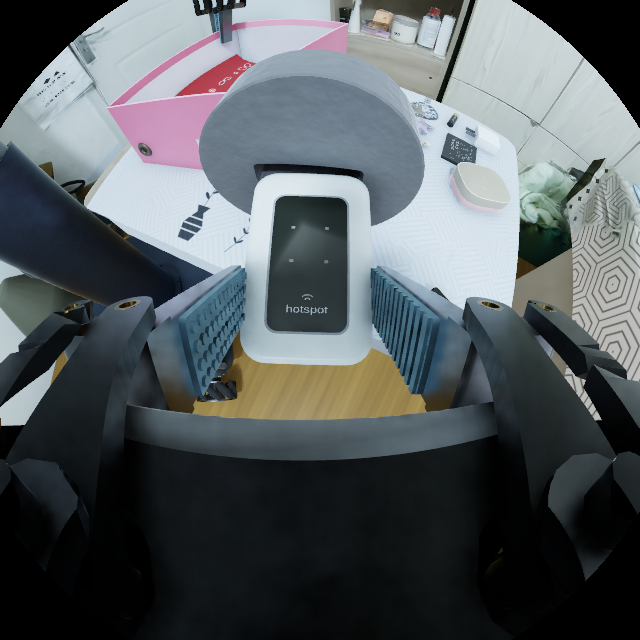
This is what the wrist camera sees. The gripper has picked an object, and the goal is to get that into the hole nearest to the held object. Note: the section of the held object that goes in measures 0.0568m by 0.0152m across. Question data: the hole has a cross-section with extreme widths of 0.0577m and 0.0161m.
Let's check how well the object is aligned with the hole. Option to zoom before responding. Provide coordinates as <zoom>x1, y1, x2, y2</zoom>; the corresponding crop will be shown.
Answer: <zoom>180, 90, 490, 400</zoom>
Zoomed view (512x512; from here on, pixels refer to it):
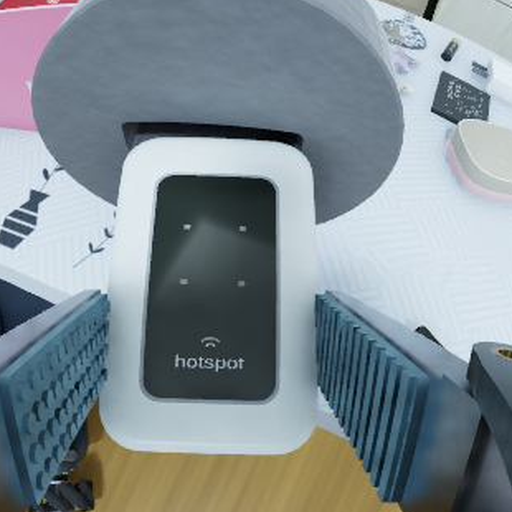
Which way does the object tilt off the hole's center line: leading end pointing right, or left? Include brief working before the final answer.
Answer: Leading end at [218, 148]
50 mm back along its center line: [212, 295]
If it were straight, that would be at [194, 287]
The difference has a component of 19.9 px right
At about 3.71 px/mm, that's 19.9 / 3.71 = 5.4 mm
Its tail end leans asin(5.4 / 50) = 6° that way, so its leading end points left
=> left
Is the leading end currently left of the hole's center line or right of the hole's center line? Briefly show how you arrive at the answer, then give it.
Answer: Leading end at [218, 148], hole at [211, 141]
Gap along the axis ≈ 2.7 mm
Pushed straight in, it lands at [219, 142]
Its miss has a component of 8.8 px right
Scale that way ≈ 3.14 px/mm
Offset = 8.8 / 3.14 = 2.8 mm
=> right
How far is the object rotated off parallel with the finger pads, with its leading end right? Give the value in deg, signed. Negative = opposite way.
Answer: 2
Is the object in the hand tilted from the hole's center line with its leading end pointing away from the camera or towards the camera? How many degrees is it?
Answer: towards, 5°
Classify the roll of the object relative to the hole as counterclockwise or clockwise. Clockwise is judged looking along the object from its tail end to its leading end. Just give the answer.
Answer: clockwise
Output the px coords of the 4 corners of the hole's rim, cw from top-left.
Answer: [119, 121], [305, 134], [298, 166], [128, 153]
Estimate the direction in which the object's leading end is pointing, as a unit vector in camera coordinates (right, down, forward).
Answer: [0.03, -0.99, 0.10]
